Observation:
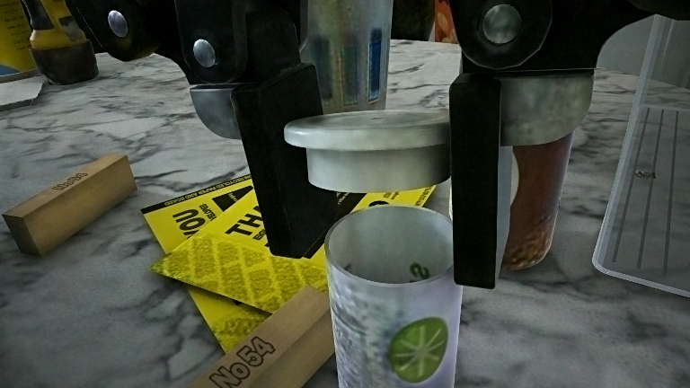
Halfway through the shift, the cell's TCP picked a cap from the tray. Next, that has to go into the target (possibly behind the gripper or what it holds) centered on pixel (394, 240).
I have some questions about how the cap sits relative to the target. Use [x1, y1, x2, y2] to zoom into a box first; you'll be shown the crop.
[240, 60, 510, 330]
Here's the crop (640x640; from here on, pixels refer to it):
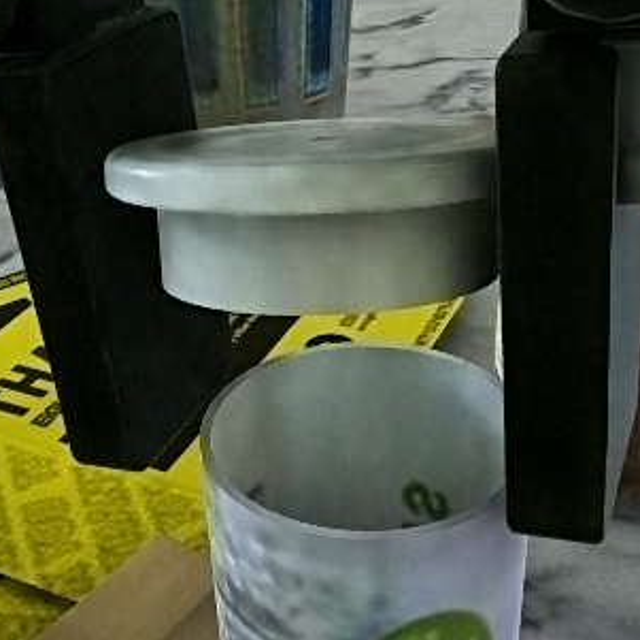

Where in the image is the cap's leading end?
(328, 271)

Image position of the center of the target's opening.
(365, 427)

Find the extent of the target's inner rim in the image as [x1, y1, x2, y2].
[209, 346, 523, 531]

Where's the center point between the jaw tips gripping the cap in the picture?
(353, 449)

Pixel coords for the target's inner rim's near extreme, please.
(369, 533)

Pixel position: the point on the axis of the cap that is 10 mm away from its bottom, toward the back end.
(324, 149)

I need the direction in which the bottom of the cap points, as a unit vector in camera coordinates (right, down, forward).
[0.05, 0.96, 0.26]

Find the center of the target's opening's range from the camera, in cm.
9.8 cm

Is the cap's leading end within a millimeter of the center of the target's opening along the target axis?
no

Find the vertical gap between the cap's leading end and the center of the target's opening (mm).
16

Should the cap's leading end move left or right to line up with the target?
right

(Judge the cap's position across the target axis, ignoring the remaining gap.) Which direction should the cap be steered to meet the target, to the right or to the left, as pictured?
It should be steered to the right.

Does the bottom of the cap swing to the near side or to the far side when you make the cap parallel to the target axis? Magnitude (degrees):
15° to the far side

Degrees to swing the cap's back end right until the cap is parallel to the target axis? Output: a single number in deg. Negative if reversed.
1
